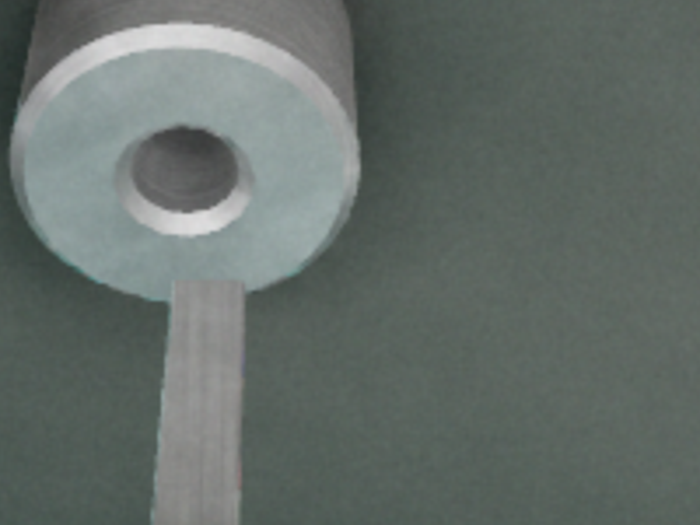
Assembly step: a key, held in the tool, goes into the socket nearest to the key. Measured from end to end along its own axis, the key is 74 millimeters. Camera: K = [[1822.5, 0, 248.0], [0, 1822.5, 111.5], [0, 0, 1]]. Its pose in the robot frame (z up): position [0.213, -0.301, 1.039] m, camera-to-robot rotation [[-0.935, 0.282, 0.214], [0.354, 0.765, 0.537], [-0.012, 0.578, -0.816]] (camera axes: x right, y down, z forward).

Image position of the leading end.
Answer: (209, 305)

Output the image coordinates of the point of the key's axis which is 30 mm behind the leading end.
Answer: (197, 496)

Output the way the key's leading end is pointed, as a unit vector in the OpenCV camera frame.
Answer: [0.02, -0.52, 0.85]

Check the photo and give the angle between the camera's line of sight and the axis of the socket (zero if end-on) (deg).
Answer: 37.6 degrees

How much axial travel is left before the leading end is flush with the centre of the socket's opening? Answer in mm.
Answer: 29.3 mm

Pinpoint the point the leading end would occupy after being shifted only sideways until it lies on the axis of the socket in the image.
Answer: (172, 340)

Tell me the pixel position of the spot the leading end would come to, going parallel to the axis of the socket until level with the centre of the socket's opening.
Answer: (216, 147)

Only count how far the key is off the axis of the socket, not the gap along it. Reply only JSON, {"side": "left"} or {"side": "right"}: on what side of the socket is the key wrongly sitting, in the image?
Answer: {"side": "right"}

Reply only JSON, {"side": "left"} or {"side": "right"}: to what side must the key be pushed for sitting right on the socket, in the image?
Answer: {"side": "left"}

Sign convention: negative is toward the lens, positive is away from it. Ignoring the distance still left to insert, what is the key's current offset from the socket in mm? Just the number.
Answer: -5.5

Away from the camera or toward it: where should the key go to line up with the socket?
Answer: Away from it

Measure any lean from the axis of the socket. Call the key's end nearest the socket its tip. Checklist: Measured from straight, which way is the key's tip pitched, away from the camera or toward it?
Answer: The tip is pitched 3.8° away from the camera.

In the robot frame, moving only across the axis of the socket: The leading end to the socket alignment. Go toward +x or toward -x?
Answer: +x

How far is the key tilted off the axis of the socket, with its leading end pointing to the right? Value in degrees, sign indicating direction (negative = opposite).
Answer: 0.5

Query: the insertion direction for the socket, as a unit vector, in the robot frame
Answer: [0.00, 0.00, -1.00]

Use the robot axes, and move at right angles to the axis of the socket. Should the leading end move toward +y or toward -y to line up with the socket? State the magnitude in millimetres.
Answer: +y, 3.4 mm

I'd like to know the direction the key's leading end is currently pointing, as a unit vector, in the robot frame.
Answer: [0.02, 0.06, -1.00]
